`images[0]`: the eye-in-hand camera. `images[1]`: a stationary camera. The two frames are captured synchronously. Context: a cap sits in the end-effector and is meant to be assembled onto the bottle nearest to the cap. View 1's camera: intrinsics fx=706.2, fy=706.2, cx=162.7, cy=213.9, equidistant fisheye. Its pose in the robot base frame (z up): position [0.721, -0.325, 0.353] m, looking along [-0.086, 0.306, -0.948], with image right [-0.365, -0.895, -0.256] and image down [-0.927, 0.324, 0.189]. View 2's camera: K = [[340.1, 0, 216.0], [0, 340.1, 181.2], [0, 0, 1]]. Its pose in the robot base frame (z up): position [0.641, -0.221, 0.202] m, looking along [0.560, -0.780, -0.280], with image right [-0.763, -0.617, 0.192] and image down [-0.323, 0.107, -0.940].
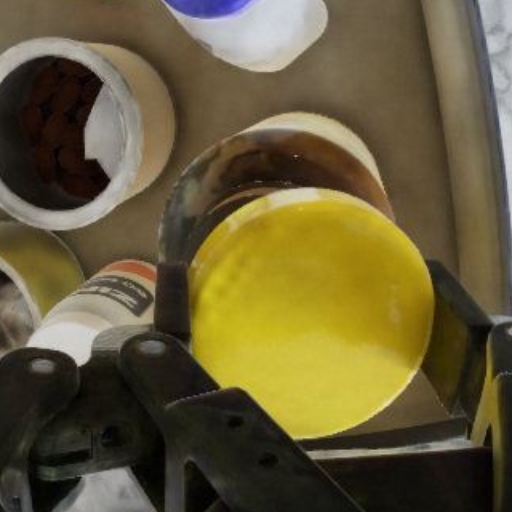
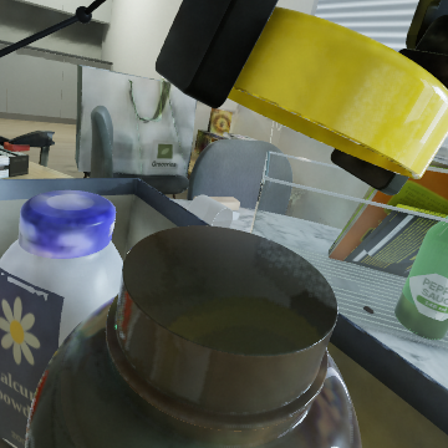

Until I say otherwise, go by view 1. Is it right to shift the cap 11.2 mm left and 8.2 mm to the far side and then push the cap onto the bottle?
No. Tilt the cap's tail end 14° left, pivoting on its leading end. Then make that move, and guide it straight on.
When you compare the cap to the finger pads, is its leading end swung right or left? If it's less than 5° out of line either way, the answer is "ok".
ok
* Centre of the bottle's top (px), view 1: (264, 281)
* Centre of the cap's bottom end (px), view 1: (301, 306)
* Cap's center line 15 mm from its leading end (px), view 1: (313, 331)
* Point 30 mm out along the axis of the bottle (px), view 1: (249, 315)
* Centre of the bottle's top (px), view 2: (232, 271)
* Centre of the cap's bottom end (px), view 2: (297, 126)
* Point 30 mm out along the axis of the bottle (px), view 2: (261, 146)
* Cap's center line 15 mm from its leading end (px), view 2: (327, 66)
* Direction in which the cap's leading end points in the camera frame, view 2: [-0.41, 0.89, 0.19]
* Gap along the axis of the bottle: 34.7 mm
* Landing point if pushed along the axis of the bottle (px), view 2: (263, 255)
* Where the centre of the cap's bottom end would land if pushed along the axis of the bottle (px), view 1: (310, 267)
